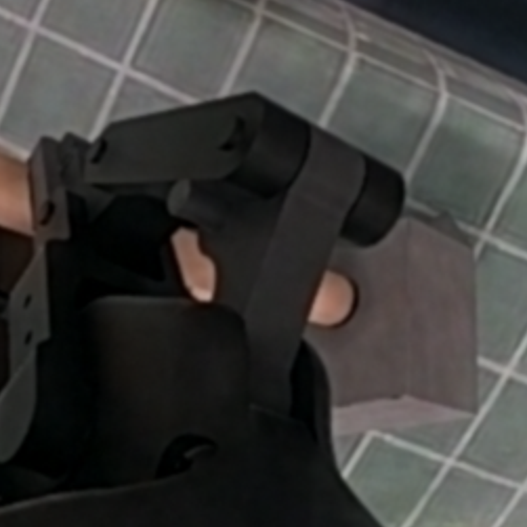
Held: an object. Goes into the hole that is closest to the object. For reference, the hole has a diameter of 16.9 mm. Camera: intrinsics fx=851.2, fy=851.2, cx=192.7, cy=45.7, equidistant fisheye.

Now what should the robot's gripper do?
Swing the object's rear end 3.3 degrees up in the image, pivoting on its leading end. Move the object 1.8 mm farther from the camera. Then push it straight in.
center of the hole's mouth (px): (338, 301)
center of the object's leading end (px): (338, 301)
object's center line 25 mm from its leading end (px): (281, 284)
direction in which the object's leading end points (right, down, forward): [0.76, 0.39, 0.52]
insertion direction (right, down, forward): [0.76, 0.44, 0.48]
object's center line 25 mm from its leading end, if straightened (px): (281, 279)
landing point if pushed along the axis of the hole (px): (342, 303)
